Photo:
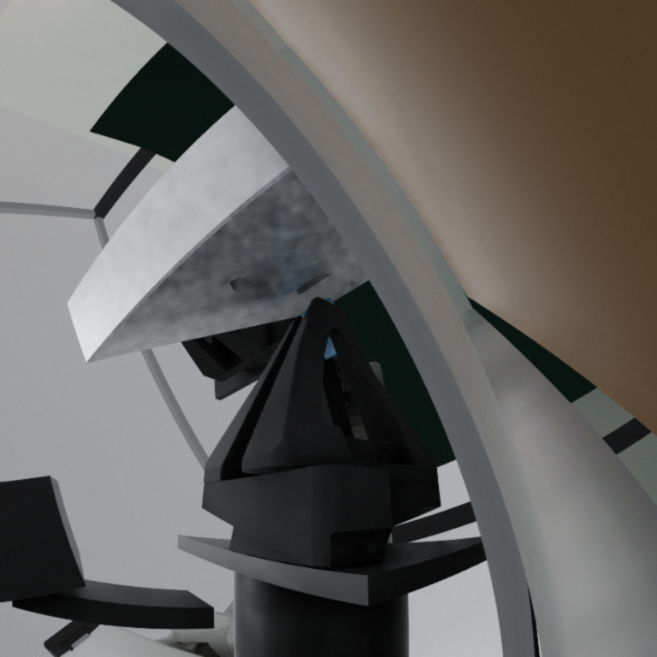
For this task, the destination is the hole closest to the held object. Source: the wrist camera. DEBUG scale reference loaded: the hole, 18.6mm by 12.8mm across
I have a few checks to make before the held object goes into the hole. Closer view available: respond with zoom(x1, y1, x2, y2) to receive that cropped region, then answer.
zoom(250, 230, 350, 330)
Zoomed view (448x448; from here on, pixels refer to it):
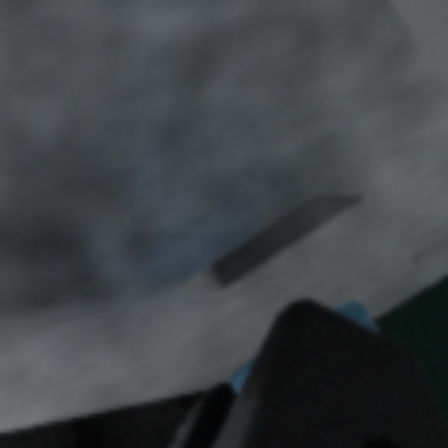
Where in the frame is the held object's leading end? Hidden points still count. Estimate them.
(288, 336)
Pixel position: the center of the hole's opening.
(268, 244)
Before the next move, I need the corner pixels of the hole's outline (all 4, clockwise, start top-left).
(166, 293), (319, 193), (366, 197), (222, 289)
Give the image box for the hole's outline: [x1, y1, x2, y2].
[166, 193, 366, 293]
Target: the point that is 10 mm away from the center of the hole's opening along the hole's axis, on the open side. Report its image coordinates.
(316, 332)
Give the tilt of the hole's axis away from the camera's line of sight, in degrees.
78
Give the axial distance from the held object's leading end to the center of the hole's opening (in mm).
9.0
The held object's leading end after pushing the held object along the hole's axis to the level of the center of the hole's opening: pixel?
(245, 258)
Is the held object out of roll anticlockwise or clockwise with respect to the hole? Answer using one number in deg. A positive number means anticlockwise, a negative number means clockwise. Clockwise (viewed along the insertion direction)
27
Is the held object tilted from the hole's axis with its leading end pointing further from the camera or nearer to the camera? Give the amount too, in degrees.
1° further
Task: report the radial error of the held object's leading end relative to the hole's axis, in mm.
2.7
